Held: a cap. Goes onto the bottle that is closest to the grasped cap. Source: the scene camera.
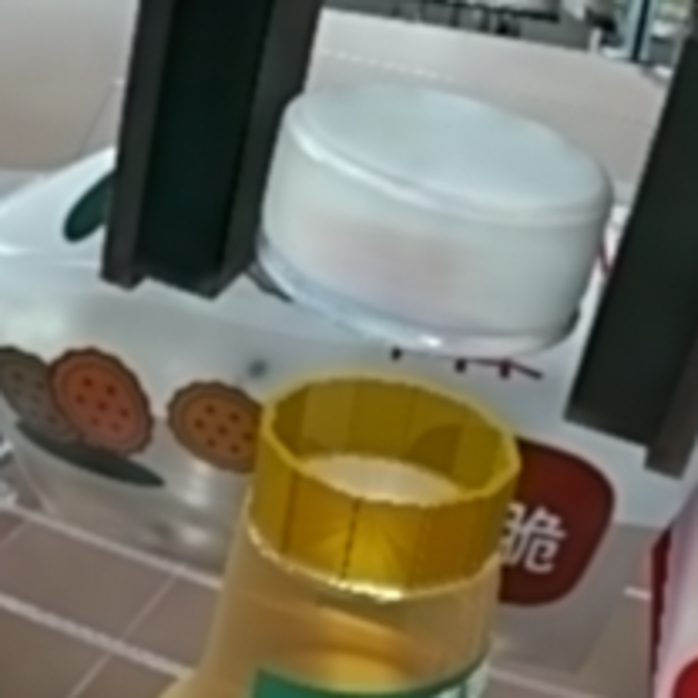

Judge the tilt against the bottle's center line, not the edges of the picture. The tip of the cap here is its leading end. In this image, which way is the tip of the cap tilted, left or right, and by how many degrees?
Left, 4 degrees
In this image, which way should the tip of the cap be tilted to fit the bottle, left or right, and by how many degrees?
Right, 4 degrees
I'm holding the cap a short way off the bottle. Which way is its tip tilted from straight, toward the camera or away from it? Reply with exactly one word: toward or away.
away
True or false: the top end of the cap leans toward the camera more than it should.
True
